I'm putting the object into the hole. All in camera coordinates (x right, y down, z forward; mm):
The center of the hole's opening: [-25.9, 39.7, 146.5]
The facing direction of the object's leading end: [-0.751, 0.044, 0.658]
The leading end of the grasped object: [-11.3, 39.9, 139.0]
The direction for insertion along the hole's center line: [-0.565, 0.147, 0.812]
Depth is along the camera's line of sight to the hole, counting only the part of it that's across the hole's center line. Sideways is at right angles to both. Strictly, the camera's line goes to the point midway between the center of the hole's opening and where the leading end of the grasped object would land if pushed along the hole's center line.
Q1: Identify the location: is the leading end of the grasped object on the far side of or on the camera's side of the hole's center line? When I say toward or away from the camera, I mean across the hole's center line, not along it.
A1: Far side

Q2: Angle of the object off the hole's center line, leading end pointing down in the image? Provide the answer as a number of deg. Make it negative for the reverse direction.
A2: -1

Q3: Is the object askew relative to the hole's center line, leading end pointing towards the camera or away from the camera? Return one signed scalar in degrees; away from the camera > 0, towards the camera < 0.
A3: -15
